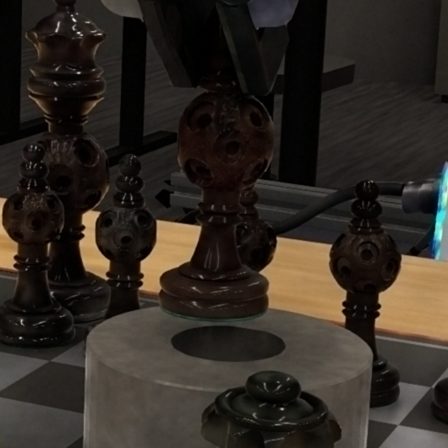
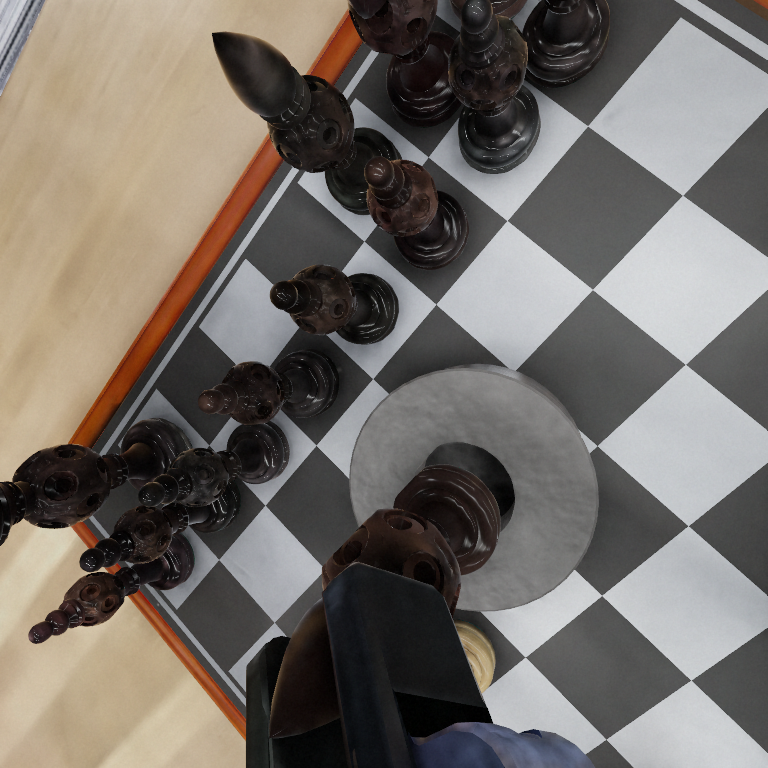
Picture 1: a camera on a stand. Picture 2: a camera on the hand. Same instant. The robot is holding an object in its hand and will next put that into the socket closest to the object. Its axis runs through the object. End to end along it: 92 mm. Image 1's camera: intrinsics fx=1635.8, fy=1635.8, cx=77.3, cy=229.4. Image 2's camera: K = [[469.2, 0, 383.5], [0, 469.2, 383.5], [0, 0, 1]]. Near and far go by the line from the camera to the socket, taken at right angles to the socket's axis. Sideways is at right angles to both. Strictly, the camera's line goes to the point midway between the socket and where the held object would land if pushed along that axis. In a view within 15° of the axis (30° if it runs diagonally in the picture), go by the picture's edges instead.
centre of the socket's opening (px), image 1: [228, 343]
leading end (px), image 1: [212, 309]
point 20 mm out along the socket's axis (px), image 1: [232, 273]
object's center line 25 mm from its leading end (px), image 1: [218, 220]
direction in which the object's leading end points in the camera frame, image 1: [-0.05, 0.98, 0.17]
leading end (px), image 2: [450, 514]
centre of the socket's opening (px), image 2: [463, 492]
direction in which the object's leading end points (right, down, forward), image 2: [0.37, -0.04, 0.93]
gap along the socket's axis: 9.2 mm
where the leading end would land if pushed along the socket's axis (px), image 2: [455, 504]
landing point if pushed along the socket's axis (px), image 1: [210, 341]

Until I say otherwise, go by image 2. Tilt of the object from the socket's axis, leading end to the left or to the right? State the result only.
right

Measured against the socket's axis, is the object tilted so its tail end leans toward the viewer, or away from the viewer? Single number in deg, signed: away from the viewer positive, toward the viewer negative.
-1

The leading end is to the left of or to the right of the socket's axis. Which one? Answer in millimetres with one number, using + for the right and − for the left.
-0.5

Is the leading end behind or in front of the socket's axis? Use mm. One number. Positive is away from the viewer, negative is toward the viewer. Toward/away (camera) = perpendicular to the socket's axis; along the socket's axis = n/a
5.0

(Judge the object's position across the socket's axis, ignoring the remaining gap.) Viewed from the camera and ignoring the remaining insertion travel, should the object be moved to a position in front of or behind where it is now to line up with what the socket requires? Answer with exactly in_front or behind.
in_front
